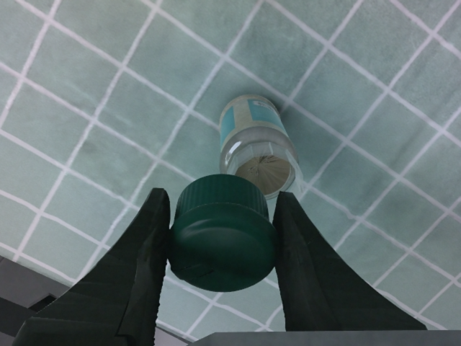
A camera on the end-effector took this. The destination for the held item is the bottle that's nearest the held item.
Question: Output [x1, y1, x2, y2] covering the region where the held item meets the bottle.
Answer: [40, 76, 310, 346]
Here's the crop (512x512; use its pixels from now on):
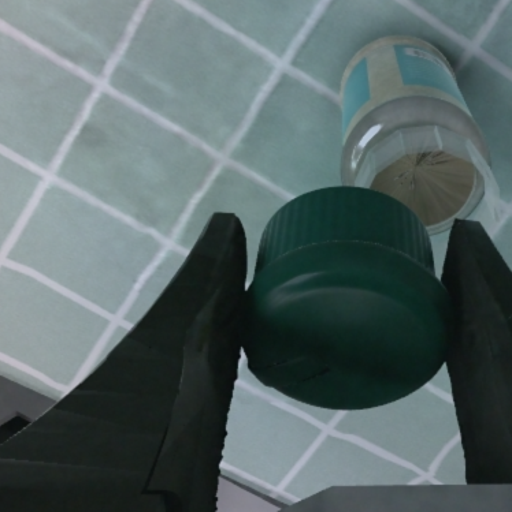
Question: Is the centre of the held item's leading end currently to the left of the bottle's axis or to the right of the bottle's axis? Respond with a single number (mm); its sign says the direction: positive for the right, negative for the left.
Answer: -18
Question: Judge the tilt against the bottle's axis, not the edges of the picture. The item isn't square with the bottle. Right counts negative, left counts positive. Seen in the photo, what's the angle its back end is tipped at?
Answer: 3°
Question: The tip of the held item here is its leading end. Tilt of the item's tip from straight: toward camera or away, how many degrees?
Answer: Toward, 13°
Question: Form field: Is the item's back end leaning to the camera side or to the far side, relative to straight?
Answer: The back end leans 13° to the far side.
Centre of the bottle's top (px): [428, 213]
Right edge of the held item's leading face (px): [431, 247]
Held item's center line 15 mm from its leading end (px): [344, 310]
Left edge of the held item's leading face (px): [260, 261]
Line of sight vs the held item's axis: 41°
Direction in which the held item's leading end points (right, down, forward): [0.00, -0.58, 0.81]
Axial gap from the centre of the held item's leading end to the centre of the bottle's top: 16 mm
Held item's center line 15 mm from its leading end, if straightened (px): [345, 294]
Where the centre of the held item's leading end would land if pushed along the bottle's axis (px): [345, 218]
